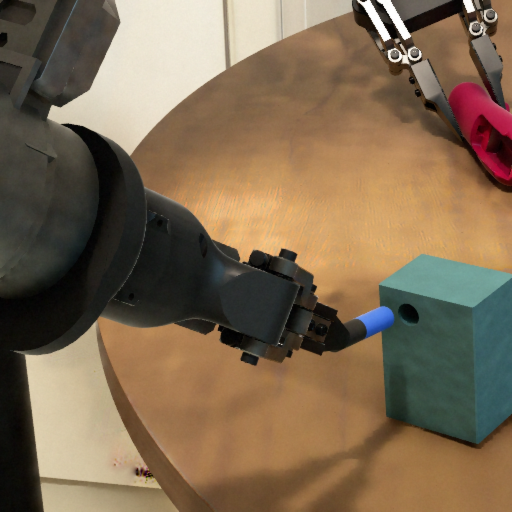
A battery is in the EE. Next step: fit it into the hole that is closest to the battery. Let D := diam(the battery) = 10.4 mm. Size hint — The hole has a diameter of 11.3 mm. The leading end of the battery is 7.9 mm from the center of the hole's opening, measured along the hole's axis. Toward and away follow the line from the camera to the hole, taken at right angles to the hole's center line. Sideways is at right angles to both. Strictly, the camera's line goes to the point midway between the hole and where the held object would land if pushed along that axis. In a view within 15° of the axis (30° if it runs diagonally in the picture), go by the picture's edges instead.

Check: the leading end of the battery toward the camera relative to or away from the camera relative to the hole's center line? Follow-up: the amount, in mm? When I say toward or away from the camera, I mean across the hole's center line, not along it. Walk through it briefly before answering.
Leading end at (386,316), hole at (408,314)
Gap along the axis ≈ 7.9 mm
Pushed straight in, it lands at (395,309)
Its miss has a component of 6.9 px away from the camera
Scale that way ≈ 1.61 px/mm
Offset = 6.9 / 1.61 = 4.3 mm
Answer: 4.3 mm away
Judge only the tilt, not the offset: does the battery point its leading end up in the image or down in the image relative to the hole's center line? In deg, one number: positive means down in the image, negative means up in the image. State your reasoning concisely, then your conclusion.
Leading end at (386,316)
20 mm back along its center line: (362,327)
If it were straight, that would be at (361,334)
The difference has a component of 5.2 px up in the image
At about 2.24 px/mm, that's 5.2 / 2.24 = 2.3 mm
Its back end leans asin(2.3 / 20) = 7° that way, so its leading end points down in the image
Answer: 7
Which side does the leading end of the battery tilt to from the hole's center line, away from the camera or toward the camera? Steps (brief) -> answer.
If it were straight, the battery would be seen about 43° from end-on
It's seen about 36° from end-on
Its back end leans 43 - 36 = 7° toward the camera, so its leading end points away from the camera
Answer: Away
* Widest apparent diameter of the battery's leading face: 22 px
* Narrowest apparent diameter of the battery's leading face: 18 px
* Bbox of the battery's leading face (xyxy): [377, 305, 395, 327]
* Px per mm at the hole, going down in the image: 2.2
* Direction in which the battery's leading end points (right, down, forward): [0.60, -0.22, 0.77]
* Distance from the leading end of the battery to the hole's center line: 6.9 mm
